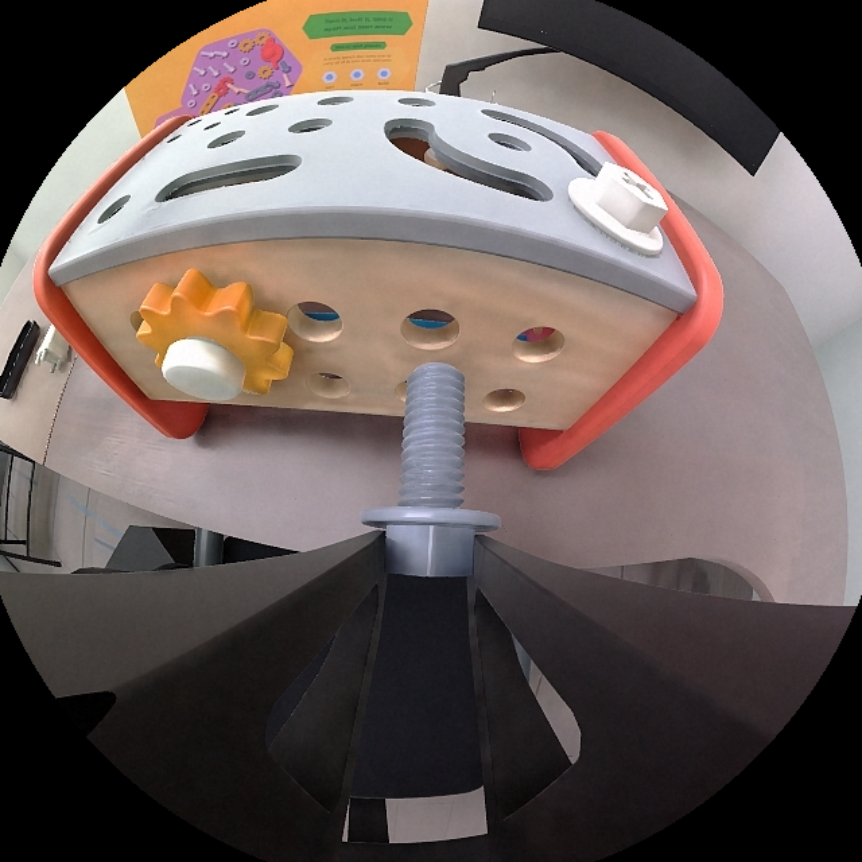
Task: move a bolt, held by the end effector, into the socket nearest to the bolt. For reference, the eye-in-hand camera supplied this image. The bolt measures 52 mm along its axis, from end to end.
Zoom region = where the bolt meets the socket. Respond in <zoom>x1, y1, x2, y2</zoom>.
<zoom>200, 240, 540, 580</zoom>
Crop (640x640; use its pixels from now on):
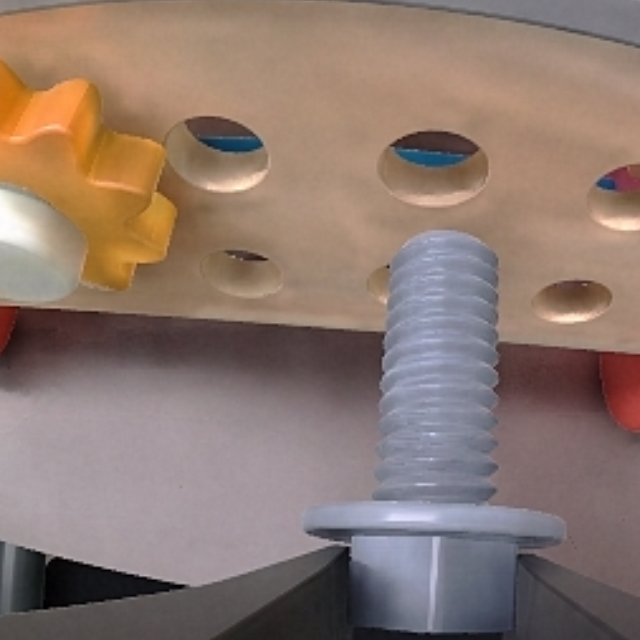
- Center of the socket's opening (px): x=433, y=170
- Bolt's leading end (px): x=448, y=253
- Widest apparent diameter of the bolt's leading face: 97 px
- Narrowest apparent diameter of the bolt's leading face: 51 px
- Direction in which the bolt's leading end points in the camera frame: [0.04, -0.93, 0.37]
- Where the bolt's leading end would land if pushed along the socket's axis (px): x=448, y=184
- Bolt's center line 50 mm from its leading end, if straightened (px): x=444, y=610
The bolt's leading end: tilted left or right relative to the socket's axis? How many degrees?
Right, 1°
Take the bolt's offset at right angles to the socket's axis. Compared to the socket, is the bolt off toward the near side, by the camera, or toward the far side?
Toward the far side, 3.2 mm.
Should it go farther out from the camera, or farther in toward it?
Farther in toward the camera, 3.2 mm.
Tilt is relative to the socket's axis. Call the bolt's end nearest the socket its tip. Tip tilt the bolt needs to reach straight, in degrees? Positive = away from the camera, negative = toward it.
+5°
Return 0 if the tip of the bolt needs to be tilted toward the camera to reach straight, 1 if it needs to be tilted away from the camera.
1
